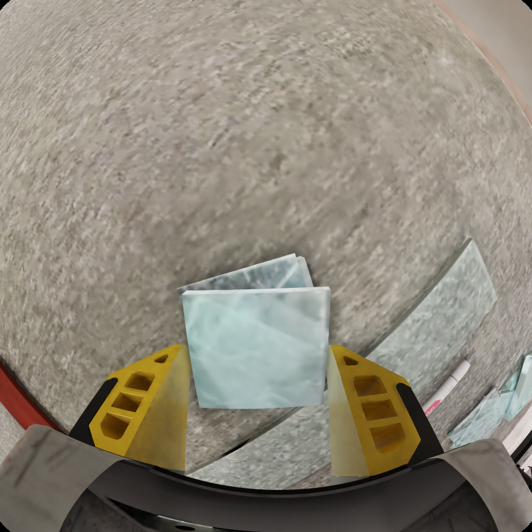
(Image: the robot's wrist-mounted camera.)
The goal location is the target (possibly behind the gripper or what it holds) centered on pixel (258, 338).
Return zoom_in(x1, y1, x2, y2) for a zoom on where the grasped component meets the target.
zoom_in(120, 200, 450, 530)
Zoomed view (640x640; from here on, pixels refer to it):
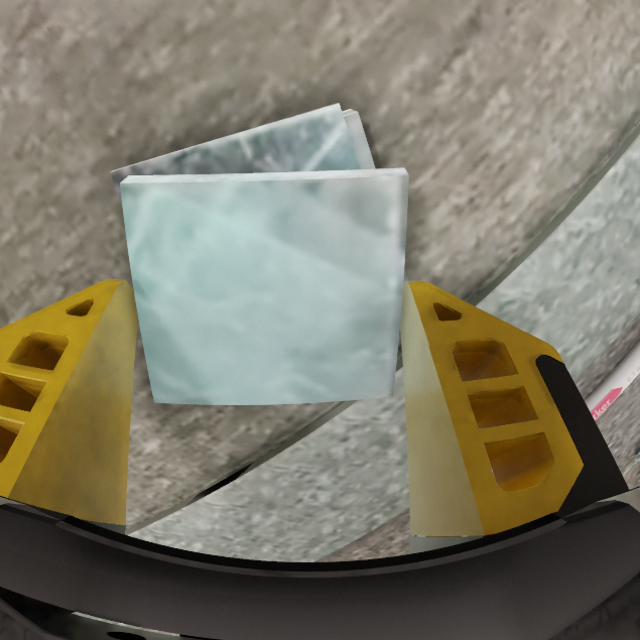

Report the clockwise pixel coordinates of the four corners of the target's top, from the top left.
(107, 171), (348, 98), (412, 341), (201, 401)

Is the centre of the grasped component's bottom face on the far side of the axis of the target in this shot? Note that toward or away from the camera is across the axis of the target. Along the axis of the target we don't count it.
Yes

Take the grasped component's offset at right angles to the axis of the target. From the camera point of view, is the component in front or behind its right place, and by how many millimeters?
Behind, 3.7 mm

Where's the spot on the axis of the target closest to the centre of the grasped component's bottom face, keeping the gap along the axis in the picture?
(269, 285)

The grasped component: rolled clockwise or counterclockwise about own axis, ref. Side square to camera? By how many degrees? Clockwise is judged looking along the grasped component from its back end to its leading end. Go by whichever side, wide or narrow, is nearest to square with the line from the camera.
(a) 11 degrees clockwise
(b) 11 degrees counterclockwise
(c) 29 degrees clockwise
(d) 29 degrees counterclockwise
b

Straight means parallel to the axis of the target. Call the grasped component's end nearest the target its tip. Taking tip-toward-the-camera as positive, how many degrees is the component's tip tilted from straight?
5 degrees

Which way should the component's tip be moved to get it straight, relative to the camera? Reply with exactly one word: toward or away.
away

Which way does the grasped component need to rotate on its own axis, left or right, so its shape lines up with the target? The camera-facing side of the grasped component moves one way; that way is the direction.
Left

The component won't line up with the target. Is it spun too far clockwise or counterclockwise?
It's spun 15° too far clockwise.

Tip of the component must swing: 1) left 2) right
1

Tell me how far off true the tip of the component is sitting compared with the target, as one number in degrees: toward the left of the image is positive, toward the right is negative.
-6°

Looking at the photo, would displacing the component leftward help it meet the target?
No

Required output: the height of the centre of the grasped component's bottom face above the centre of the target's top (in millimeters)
11.7 mm

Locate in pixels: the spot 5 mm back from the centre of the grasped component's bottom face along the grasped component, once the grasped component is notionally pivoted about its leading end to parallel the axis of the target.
(267, 307)

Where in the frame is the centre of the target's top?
(268, 267)

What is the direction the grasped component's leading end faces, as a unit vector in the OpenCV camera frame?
[0.05, -0.20, 0.98]

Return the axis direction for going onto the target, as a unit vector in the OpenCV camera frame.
[-0.05, -0.10, 0.99]

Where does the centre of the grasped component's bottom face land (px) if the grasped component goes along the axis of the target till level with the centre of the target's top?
(265, 280)
